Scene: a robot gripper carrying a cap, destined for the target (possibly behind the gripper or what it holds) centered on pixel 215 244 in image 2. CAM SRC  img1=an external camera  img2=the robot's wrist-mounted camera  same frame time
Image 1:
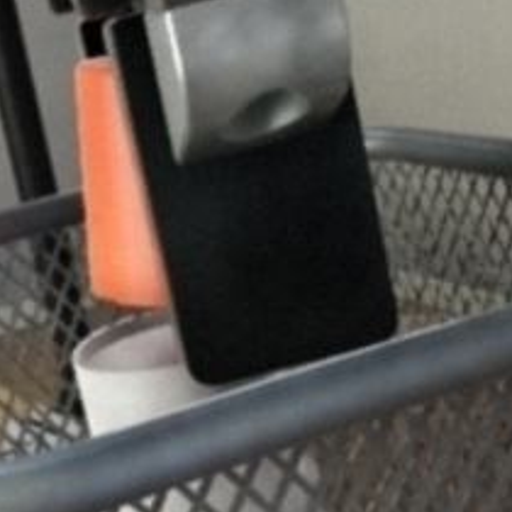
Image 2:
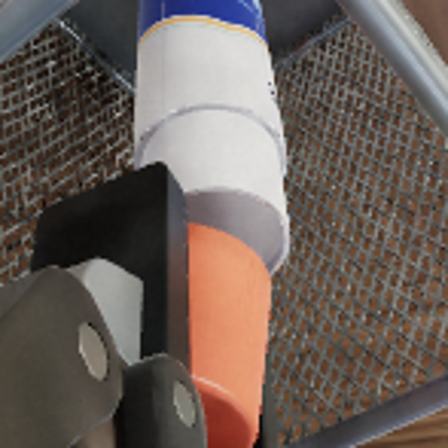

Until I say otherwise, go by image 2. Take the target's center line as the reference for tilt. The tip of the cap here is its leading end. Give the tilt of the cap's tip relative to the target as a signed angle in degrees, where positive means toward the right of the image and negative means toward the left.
+7.8°
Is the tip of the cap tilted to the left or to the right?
The tip is tilted to the right.
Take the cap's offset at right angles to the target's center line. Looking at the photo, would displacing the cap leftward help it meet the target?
No
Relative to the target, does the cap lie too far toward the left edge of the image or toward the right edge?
It lies too far toward the left edge.
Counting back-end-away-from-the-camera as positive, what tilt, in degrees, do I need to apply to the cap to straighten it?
-4.2 degrees
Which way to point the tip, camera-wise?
Away from the camera.
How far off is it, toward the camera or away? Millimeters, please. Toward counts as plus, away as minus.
-3 mm
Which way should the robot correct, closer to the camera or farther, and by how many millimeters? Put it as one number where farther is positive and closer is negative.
-3 mm
